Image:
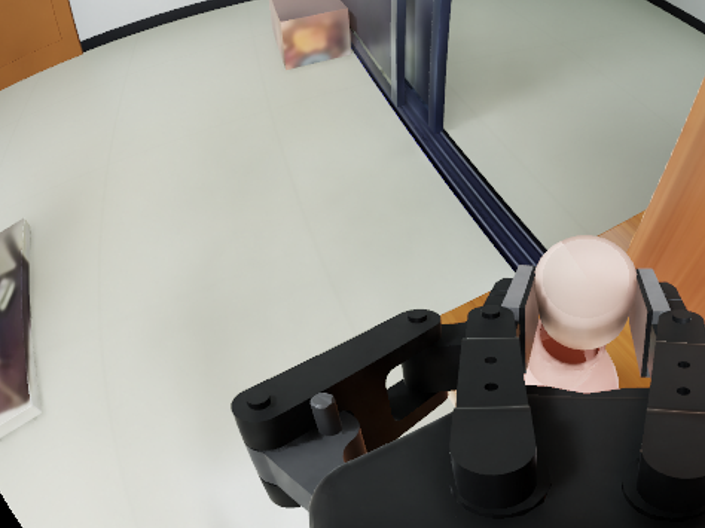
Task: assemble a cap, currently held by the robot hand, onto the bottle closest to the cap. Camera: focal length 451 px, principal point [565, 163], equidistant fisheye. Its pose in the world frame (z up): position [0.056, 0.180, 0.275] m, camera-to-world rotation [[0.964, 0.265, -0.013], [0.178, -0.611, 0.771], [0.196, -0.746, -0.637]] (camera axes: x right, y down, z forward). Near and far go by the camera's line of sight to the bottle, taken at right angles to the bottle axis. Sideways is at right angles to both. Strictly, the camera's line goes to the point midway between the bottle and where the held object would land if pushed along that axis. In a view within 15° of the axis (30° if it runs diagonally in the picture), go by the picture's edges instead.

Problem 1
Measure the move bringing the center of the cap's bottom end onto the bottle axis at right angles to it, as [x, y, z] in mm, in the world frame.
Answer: [0.0, -1.5, 0.0]

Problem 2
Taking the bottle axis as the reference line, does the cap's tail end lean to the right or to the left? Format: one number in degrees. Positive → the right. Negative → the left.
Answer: -7

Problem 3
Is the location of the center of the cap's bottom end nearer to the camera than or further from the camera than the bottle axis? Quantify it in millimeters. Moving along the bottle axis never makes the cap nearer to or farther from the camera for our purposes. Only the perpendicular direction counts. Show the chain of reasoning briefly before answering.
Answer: Leading end at [583, 306], bottle at [571, 335]
Gap along the axis ≈ 21.2 mm
Pushed straight on, it lands at [572, 332]
Its miss has a component of 3.1 px further from the camera
Scale that way ≈ 2.09 px/mm
Offset = 3.1 / 2.09 = 1.5 mm
Answer: 1.5 mm further

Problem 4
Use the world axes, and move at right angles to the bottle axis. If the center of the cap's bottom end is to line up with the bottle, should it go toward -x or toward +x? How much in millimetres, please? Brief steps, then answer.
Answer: Move to the right ≈ 0.3 mm, along [0.98, -0.20, 0.00]
Move further from the camera ≈ -1.5 mm, along [0.20, 0.98, 0.00]
x: 0.3 × 0.98 + -1.5 × 0.2 = 0.0 mm
Answer: 0.0 mm

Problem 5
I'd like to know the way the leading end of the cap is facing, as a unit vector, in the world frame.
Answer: [0.16, 0.23, -0.96]

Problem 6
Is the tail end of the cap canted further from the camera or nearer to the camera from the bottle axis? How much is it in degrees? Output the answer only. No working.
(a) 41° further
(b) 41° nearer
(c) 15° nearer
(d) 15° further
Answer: c

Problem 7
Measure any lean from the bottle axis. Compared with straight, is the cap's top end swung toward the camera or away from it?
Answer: The top end is swung toward the camera.
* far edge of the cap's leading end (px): [599, 268]
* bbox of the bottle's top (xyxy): [535, 304, 606, 368]
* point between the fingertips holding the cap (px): [585, 300]
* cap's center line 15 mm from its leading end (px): [585, 291]
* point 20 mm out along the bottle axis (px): [582, 311]
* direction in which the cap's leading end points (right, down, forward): [0.01, 0.62, 0.79]
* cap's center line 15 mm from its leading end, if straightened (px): [593, 284]
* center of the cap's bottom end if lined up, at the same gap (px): [583, 309]
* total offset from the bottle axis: 1.5 mm
